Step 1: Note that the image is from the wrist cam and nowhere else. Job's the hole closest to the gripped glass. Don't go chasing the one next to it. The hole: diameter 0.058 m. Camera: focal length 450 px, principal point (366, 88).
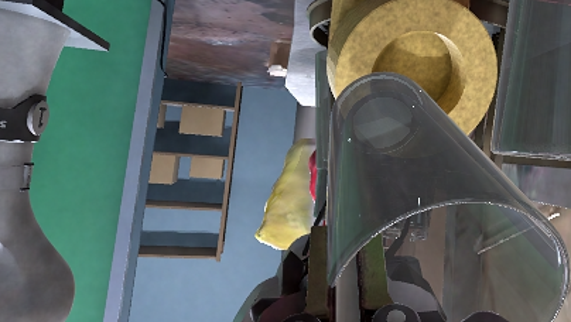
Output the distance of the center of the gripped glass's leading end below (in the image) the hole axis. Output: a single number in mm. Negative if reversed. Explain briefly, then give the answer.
Leading end at (380, 117), hole at (419, 80)
Gap along the axis ≈ 21.8 mm
Pushed straight in, it lands at (372, 105)
Its miss has a component of 22.6 px toward the bottom of the picture
Scale that way ≈ 1.65 px/mm
Offset = 22.6 / 1.65 = 13.7 mm
So: 13.7
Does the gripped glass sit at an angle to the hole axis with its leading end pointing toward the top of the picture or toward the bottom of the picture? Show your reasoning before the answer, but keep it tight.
Leading end at (380, 117)
50 mm back along its center line: (399, 169)
If it were straight, that would be at (405, 155)
The difference has a component of 13.8 px toward the bottom of the picture
At about 2.14 px/mm, that's 13.8 / 2.14 = 6.4 mm
Its rear end leans asin(6.4 / 50) = 7° that way, so its leading end points toward the top of the picture
So: up
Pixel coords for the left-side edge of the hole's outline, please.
(370, 82)
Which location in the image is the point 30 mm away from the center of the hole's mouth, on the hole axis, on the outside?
(436, 94)
